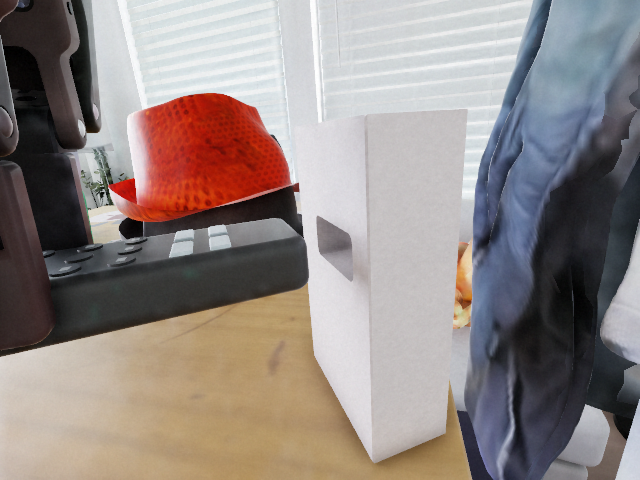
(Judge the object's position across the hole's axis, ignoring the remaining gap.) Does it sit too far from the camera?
No.

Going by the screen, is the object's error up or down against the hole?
The error is up on the screen.
